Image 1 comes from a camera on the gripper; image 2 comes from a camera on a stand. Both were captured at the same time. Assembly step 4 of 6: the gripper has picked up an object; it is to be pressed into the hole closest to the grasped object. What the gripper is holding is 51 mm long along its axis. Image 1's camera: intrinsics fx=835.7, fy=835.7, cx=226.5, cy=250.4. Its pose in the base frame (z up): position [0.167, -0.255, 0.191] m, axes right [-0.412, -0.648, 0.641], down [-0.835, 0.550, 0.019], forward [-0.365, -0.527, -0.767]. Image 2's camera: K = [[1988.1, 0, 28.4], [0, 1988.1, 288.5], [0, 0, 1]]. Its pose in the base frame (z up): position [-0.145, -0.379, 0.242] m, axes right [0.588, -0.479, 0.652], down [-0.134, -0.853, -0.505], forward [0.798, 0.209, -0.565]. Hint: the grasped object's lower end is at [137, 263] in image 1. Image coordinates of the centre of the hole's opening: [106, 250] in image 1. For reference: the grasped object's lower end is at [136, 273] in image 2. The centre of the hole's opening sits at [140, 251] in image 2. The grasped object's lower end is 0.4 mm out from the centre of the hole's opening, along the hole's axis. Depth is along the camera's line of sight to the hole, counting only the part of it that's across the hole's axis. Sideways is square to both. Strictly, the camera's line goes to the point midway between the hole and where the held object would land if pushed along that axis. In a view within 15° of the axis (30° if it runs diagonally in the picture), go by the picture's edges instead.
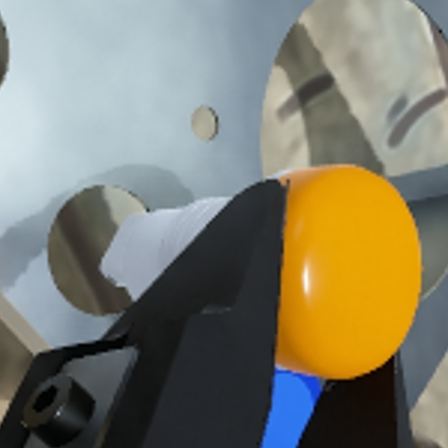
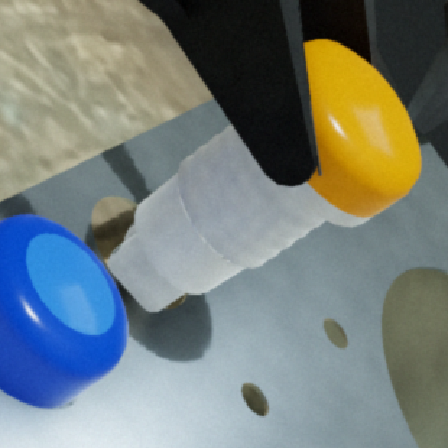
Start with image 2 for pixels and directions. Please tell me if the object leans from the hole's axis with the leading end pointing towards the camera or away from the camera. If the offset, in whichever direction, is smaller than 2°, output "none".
none
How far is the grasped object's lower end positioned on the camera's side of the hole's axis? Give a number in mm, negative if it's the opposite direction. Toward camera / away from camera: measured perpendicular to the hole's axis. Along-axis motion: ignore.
5.6
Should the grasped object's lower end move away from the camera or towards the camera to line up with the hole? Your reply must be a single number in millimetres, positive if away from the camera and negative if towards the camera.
5.6
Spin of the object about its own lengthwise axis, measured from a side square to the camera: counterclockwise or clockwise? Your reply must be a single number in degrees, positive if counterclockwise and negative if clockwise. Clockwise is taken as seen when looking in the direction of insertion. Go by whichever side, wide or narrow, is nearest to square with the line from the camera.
12
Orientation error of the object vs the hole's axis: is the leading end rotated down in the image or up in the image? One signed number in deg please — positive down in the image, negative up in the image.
-1
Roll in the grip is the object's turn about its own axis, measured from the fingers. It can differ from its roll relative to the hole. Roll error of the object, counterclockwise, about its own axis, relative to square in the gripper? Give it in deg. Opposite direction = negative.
10
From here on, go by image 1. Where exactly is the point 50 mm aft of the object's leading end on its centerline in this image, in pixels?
[371, 272]
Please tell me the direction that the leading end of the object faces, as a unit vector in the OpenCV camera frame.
[-0.66, -0.01, 0.75]
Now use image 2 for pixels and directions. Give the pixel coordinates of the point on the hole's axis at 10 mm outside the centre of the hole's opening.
[183, 219]
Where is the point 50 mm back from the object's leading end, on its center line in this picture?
[372, 105]
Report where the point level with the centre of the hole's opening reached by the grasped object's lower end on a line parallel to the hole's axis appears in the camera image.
[135, 274]
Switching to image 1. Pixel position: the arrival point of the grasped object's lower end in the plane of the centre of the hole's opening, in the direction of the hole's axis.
[135, 263]
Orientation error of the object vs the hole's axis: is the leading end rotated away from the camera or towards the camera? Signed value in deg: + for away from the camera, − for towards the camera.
-1
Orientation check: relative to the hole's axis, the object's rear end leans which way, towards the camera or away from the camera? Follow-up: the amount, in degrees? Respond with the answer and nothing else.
away, 1°
